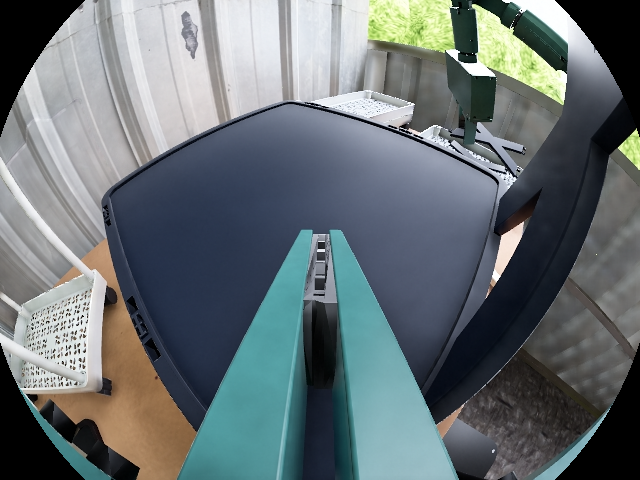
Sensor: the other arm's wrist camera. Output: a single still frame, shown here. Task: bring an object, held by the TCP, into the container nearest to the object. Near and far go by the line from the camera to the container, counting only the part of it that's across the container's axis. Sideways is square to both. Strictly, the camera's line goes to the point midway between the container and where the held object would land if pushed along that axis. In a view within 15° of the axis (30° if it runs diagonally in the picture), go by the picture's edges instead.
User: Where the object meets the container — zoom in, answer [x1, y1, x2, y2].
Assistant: [370, 20, 610, 260]
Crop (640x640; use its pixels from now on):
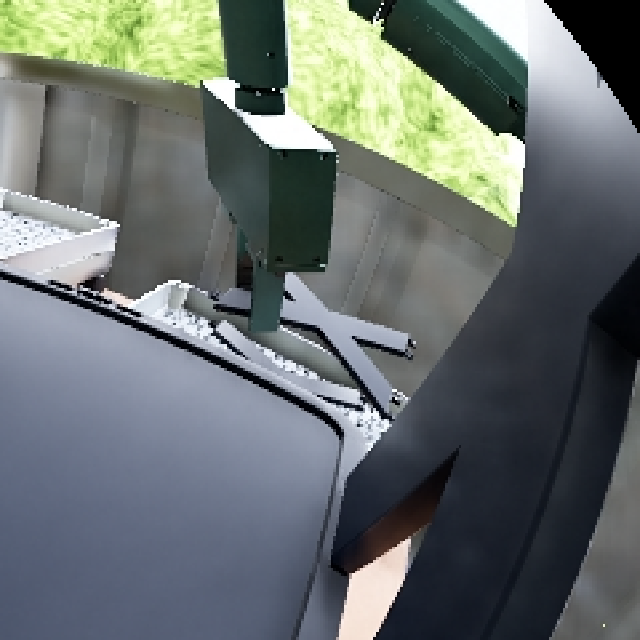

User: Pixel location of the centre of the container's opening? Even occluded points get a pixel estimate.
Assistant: (288, 362)

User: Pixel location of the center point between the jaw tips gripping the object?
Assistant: (256, 313)

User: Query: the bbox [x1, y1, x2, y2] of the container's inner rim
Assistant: [112, 280, 425, 489]

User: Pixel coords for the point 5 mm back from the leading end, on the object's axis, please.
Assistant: (322, 320)

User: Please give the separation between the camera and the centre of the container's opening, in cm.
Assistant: 57.8 cm

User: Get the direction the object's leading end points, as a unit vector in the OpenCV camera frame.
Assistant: [0.09, 0.49, 0.87]

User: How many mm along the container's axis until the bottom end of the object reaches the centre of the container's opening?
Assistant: Unclear at this size: roughly 0 to 58 mm. A closer look would help.

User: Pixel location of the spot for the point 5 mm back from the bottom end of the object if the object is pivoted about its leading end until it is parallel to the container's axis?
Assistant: (322, 319)

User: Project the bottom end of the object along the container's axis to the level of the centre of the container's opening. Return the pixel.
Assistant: (303, 367)

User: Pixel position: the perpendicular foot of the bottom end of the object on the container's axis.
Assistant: (304, 319)

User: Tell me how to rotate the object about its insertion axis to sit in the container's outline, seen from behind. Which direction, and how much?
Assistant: Counterclockwise, 3.2 degrees

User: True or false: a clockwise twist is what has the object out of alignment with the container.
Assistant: True

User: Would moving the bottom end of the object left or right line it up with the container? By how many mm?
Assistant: Hard to tell from this view: somewhere between 22.0 mm left and 11.0 mm left. I'd look again from closer, or from another side.

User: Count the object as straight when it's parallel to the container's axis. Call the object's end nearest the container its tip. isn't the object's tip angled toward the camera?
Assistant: no

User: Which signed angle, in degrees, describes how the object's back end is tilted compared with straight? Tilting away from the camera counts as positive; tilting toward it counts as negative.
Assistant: -11.3°

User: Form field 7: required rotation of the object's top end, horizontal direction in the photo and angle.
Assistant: Left, 3.3°

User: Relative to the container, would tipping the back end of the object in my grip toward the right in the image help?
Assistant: No
